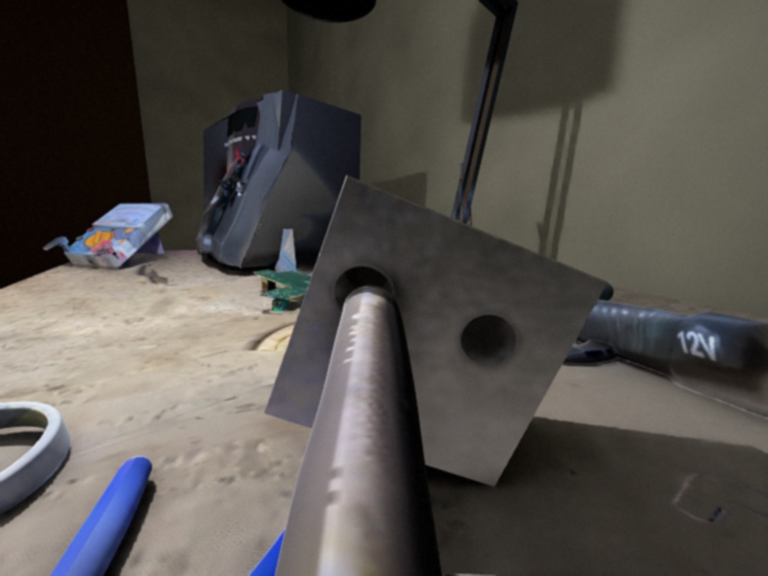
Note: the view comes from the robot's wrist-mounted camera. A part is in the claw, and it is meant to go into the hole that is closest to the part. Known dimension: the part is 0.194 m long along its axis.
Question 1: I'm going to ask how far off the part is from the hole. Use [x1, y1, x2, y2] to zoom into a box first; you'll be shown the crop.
[240, 180, 540, 480]
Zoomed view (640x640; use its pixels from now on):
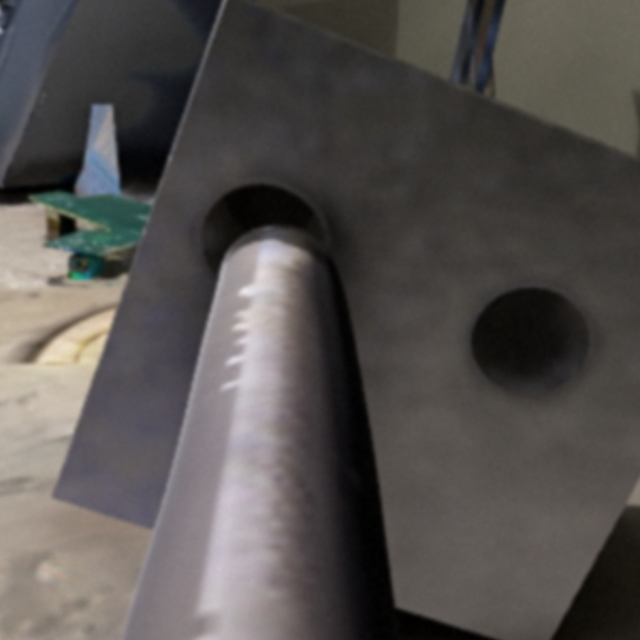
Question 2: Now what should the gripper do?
Swing the part's back end 4° towards the camera, pivoting on its leading end. Move the part 3.1 mm left and 5.1 mm towards the camera. Then guide it straight in.
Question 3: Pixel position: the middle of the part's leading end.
(280, 278)
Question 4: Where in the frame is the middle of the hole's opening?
(263, 243)
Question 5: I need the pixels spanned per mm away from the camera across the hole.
6.3
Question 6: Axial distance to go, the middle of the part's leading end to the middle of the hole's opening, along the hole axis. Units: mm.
Hard to tell from nearly end-on: probably 0 to 3 mm. A side view would settle it.
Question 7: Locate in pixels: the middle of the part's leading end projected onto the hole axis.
(263, 245)
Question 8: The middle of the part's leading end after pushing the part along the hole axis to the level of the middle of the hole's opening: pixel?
(280, 276)
